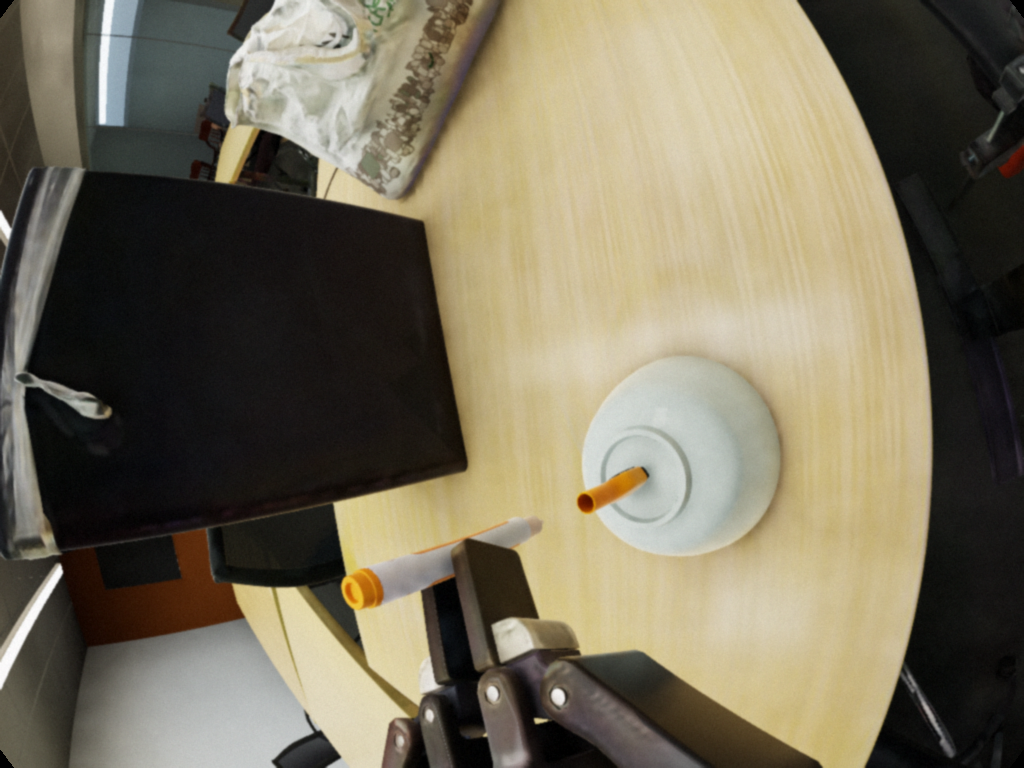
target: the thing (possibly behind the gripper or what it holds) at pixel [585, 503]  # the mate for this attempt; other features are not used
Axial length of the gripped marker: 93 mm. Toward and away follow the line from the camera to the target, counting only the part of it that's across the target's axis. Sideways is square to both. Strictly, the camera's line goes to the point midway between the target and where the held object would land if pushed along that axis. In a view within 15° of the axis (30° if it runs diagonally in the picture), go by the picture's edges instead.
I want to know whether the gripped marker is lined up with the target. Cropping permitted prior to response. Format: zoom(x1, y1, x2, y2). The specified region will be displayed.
zoom(480, 440, 640, 600)
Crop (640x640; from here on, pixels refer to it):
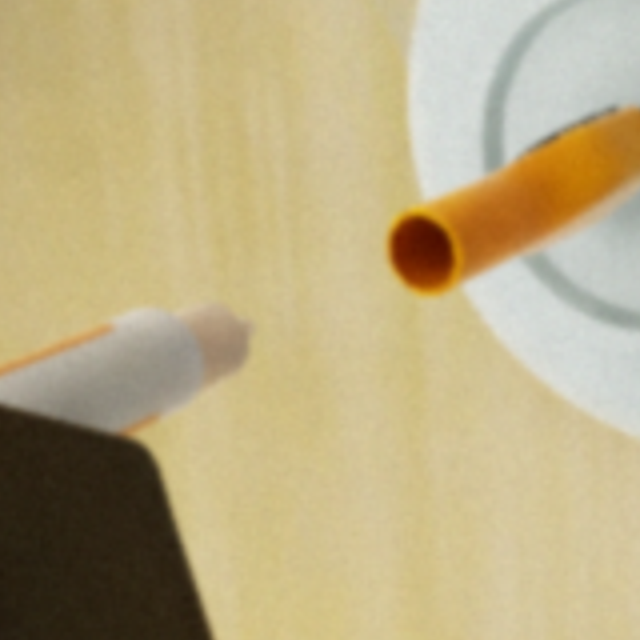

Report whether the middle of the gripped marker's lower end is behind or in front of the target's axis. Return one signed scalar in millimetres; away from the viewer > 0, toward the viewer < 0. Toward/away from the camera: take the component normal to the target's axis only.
2.2

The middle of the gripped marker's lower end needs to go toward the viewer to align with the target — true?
Yes
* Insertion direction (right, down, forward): [0.70, -0.05, 0.72]
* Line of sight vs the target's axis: 38.4°
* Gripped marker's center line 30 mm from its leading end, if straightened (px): (28, 416)
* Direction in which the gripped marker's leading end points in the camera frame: [0.53, 0.06, 0.85]
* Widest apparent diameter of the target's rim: 79 px
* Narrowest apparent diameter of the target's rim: 62 px

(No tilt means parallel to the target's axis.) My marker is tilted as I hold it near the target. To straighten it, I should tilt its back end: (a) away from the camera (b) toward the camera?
a
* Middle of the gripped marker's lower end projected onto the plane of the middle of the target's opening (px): (407, 257)
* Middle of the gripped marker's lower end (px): (248, 326)
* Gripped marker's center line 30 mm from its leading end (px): (84, 399)
